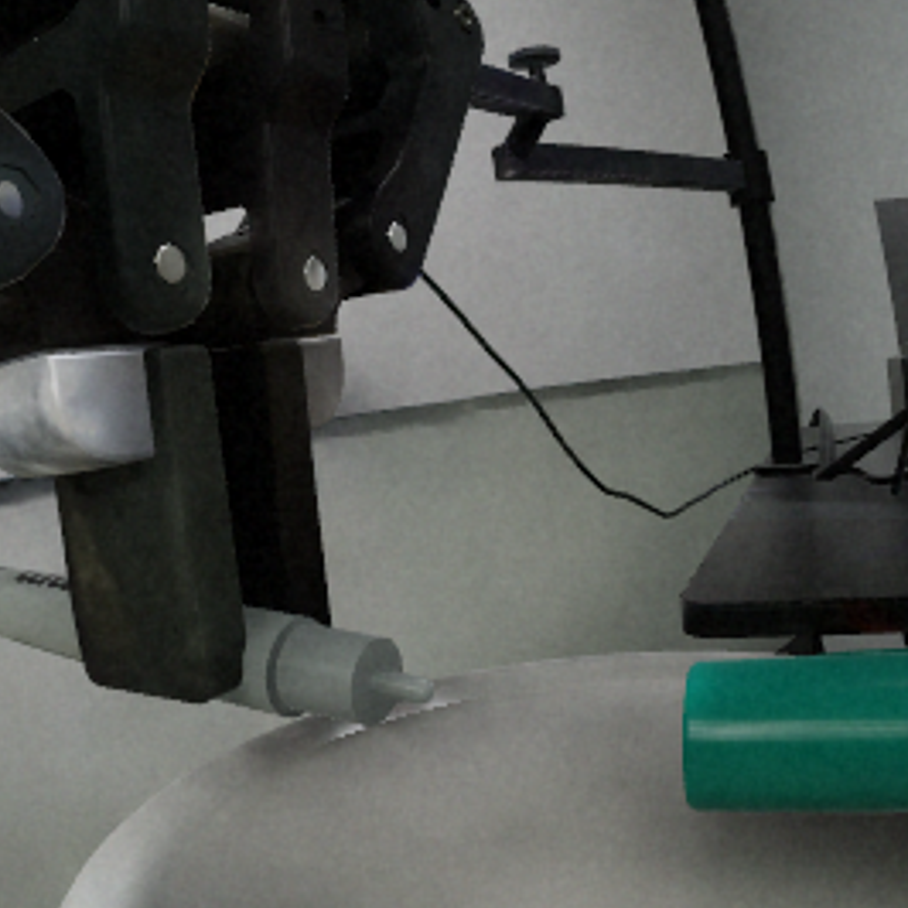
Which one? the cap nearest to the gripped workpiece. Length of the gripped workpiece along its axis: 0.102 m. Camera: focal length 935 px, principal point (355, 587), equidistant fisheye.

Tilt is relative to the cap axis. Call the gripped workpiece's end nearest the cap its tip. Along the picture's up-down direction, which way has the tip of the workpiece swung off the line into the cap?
Downward
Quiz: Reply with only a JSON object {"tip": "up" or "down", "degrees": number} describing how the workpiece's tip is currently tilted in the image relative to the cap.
{"tip": "down", "degrees": 10}
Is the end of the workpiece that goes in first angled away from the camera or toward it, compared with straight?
toward
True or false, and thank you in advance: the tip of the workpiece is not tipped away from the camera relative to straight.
True
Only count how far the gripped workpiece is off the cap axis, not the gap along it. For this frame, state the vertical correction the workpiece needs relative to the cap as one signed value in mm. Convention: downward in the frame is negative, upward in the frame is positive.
-4.0 mm
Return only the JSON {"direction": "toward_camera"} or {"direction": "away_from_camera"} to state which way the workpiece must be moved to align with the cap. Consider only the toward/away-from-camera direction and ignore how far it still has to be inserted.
{"direction": "toward_camera"}
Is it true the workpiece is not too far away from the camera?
No
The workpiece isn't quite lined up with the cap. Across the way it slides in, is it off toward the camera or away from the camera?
away
